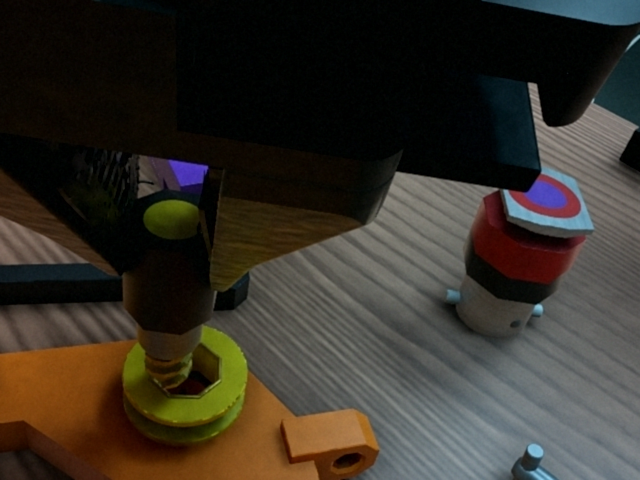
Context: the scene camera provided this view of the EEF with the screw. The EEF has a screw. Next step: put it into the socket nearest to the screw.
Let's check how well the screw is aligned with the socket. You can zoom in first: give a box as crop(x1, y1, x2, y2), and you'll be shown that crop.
crop(70, 220, 320, 470)
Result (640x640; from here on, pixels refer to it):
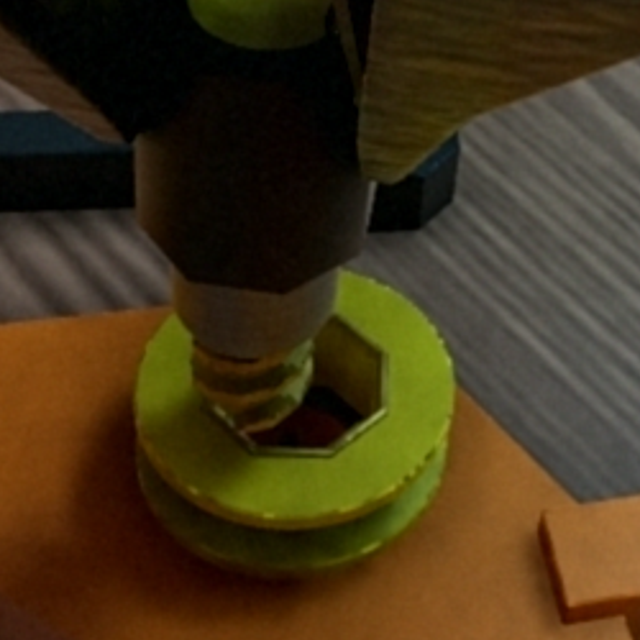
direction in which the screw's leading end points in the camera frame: [-0.17, 0.74, 0.65]
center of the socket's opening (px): [297, 379]
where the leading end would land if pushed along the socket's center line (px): [250, 413]

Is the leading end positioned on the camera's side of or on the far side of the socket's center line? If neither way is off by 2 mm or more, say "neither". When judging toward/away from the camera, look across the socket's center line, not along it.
camera's side

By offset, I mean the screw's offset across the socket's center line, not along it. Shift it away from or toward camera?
Away

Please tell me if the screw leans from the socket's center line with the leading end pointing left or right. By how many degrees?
left, 1 degree
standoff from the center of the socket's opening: 0.0041 m
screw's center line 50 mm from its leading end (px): [266, 29]
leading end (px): [250, 389]
